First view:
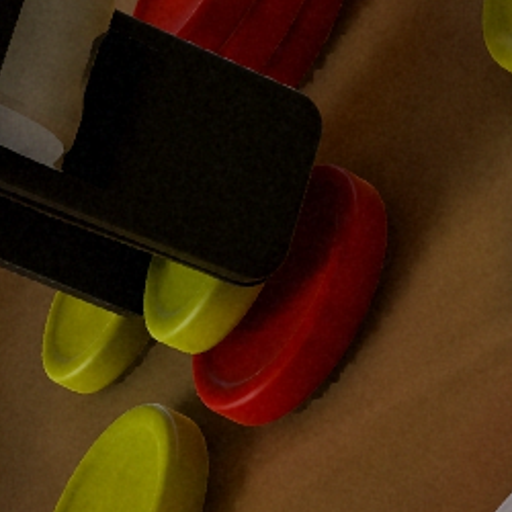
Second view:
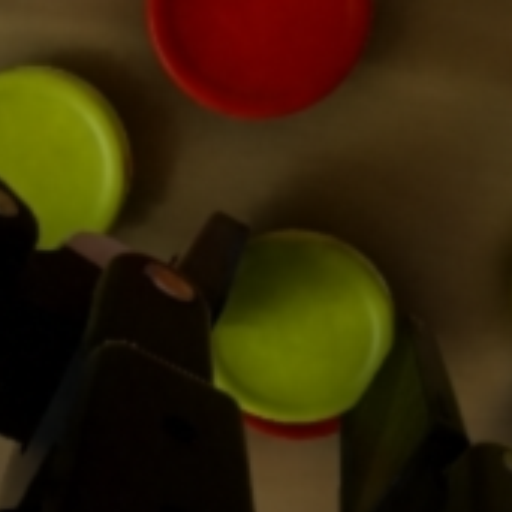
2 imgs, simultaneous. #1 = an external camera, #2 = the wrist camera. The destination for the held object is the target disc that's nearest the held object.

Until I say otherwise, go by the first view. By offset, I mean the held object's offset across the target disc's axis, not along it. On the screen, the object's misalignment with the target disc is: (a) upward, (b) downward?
(a) upward

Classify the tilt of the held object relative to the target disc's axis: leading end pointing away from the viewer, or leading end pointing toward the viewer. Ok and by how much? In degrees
4 degrees toward

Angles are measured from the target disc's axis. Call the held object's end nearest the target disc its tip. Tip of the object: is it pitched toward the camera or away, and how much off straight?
Toward, 4°

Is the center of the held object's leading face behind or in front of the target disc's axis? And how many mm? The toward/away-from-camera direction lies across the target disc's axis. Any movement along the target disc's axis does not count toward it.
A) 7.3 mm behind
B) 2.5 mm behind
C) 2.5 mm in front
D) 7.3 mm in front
A

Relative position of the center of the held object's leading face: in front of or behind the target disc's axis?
Behind

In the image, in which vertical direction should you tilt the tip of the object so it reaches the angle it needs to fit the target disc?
Down

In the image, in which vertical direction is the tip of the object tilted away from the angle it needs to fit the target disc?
Up

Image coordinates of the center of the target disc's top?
(266, 282)

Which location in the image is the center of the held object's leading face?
(244, 231)

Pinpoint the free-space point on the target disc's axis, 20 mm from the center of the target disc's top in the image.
(121, 204)

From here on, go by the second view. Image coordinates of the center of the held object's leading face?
(295, 322)

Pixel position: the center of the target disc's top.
(304, 361)

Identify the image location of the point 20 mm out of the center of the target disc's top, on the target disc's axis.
(318, 419)

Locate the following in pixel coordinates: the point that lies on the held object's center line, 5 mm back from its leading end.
(294, 334)

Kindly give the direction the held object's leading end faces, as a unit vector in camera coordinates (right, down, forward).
[-0.04, -0.13, 0.99]

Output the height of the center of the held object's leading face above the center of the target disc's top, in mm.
2.5

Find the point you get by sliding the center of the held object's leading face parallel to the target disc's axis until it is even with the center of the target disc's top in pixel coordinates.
(294, 317)

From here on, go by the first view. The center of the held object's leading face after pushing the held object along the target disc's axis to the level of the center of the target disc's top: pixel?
(261, 240)

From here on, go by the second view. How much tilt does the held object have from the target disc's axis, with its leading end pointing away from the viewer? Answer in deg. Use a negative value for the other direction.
+1

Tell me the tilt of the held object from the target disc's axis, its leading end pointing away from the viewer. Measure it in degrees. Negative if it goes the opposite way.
+1
